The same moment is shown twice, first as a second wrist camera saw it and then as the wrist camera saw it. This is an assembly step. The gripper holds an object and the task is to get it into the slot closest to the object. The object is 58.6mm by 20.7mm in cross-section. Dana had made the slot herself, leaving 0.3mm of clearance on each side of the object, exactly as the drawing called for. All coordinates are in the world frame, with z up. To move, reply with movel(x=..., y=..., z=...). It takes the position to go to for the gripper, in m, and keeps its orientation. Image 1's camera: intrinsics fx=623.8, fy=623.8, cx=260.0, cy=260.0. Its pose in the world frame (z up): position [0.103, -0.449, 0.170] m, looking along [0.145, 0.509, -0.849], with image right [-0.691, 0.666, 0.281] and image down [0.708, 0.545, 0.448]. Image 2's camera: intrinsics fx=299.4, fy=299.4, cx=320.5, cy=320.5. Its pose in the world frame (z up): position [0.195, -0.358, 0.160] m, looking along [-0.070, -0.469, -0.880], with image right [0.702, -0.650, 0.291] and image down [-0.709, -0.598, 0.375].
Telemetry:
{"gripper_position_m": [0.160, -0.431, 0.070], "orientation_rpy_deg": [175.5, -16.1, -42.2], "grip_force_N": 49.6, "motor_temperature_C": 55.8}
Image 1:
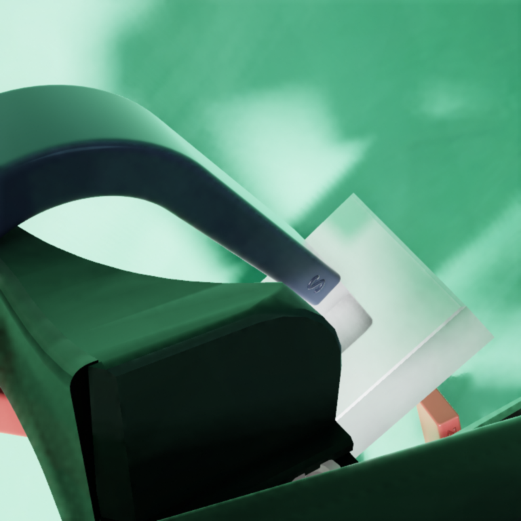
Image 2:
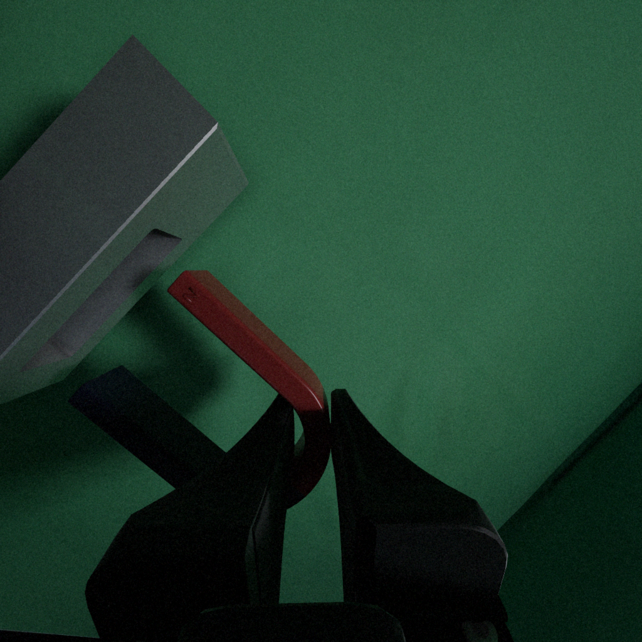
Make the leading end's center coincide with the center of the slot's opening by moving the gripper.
movel(x=0.162, y=-0.418, z=0.068)
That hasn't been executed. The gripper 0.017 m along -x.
movel(x=0.143, y=-0.431, z=0.070)
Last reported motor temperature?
55.8 C
